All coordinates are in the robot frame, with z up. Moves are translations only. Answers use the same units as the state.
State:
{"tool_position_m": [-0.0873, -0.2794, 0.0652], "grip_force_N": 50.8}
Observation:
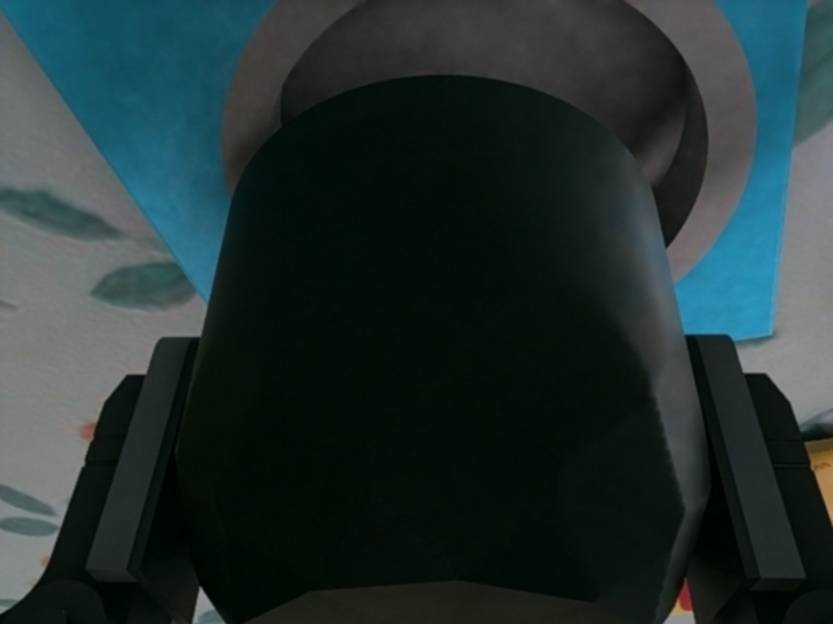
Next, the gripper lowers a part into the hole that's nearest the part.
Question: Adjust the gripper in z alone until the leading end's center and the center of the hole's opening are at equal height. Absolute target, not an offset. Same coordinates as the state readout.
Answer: [-0.0873, -0.2794, 0.0564]
